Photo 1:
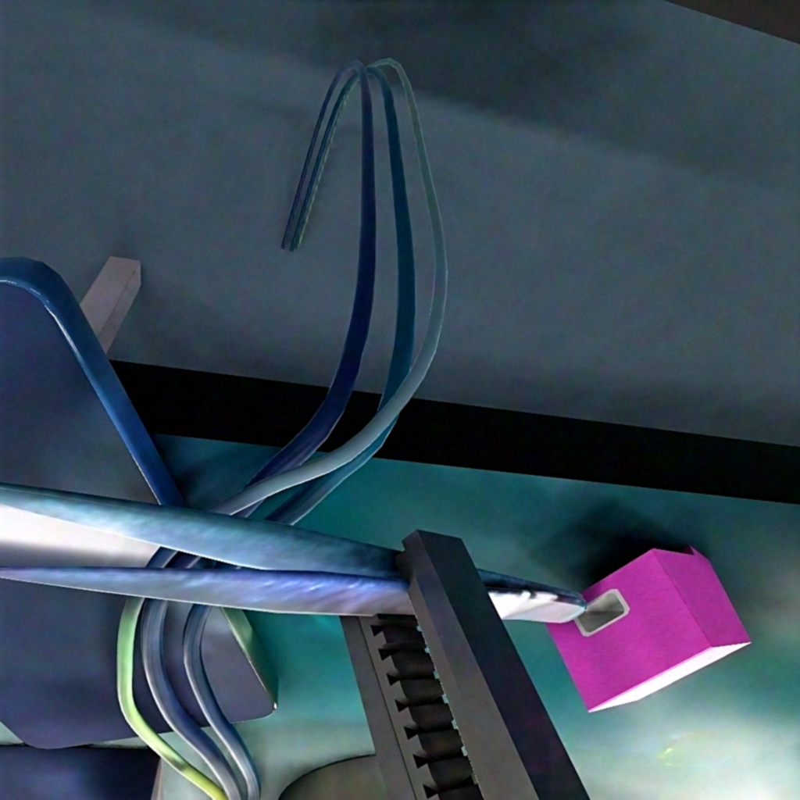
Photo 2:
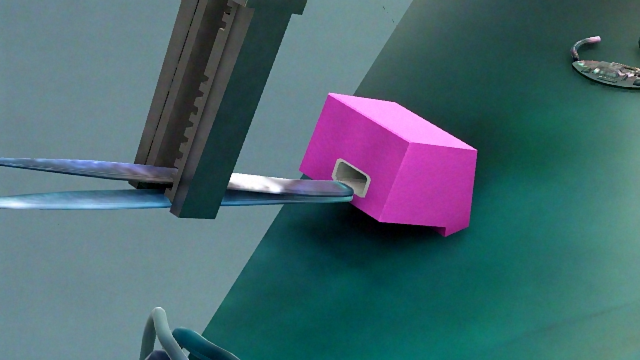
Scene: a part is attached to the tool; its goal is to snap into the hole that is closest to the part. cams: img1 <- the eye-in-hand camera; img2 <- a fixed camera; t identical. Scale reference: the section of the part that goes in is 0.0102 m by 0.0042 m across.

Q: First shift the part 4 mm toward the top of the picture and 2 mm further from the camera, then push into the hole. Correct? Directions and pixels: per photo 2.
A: No. Swing the part's back end 3° toward the top of the picture and 2° nearer to the camera, pivoting on its leading end. Turn it 3° clockwise, as seen from its back end. Then make that move, and push it straight in.
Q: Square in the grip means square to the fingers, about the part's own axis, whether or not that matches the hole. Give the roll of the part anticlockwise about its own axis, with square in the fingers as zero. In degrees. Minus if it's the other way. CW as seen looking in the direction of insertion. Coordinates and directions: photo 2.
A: 2
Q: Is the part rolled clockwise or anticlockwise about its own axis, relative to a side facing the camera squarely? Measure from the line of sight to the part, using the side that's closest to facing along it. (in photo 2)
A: Clockwise
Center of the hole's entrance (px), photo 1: (600, 612)
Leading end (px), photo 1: (575, 609)
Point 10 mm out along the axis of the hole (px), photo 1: (580, 613)
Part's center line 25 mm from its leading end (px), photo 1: (518, 602)
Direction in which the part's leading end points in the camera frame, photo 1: [0.66, 0.28, 0.70]
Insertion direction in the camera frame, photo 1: [0.65, 0.22, 0.73]
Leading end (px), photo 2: (346, 190)
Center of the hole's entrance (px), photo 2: (351, 177)
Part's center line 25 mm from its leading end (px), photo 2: (281, 189)
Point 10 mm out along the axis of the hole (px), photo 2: (326, 175)
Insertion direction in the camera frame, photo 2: [0.66, 0.07, 0.75]
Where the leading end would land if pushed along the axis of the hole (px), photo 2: (356, 191)
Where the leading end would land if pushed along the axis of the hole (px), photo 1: (582, 609)
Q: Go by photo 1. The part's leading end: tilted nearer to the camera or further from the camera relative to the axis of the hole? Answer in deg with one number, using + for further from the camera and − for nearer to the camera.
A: -1
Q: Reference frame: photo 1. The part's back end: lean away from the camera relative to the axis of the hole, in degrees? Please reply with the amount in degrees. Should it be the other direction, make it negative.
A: 1
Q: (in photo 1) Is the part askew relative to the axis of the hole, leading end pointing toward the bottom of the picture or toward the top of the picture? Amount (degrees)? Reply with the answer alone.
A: 4° down
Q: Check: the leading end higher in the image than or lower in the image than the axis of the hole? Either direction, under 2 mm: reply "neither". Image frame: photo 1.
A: neither
